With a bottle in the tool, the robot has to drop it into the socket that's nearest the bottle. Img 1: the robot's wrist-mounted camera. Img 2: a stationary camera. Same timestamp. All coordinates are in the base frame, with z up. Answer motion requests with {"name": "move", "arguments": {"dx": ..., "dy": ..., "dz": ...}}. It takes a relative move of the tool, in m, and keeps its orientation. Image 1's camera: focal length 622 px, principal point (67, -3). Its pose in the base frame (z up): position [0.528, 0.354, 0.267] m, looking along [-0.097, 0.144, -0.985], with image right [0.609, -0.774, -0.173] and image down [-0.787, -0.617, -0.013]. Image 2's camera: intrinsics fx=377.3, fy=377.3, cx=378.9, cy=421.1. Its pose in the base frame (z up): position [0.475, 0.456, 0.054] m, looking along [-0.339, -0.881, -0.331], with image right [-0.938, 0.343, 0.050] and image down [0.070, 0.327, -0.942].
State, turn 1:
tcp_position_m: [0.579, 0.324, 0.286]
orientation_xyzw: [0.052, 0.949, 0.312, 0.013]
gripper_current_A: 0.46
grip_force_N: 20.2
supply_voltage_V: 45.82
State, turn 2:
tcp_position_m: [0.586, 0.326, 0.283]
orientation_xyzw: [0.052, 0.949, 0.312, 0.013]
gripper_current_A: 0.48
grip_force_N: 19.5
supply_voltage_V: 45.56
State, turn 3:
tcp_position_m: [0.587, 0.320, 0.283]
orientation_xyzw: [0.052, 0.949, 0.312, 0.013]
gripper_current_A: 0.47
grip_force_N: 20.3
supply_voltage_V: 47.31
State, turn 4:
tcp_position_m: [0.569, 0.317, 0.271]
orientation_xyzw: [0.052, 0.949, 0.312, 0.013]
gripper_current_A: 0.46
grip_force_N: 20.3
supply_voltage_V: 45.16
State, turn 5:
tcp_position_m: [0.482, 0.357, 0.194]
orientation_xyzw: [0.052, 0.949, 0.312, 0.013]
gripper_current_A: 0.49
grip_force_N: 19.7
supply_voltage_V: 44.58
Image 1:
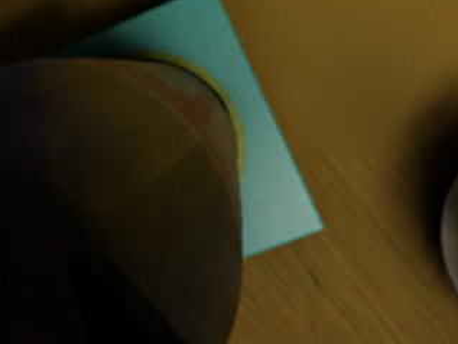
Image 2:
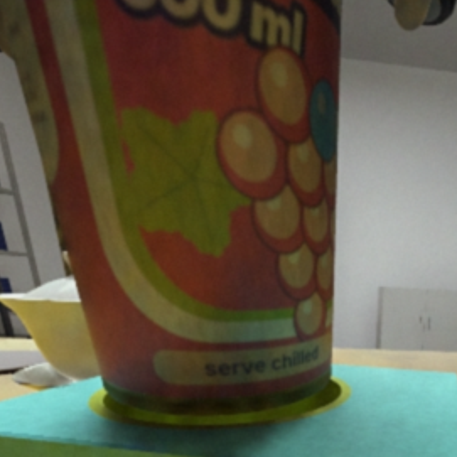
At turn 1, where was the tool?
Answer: [0.579, 0.324, 0.286]
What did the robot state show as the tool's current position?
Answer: [0.482, 0.357, 0.194]
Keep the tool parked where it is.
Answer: {"name": "move", "arguments": {"dx": 0.000, "dy": 0.000, "dz": 0.000}}
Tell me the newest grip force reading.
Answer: 19.7 N
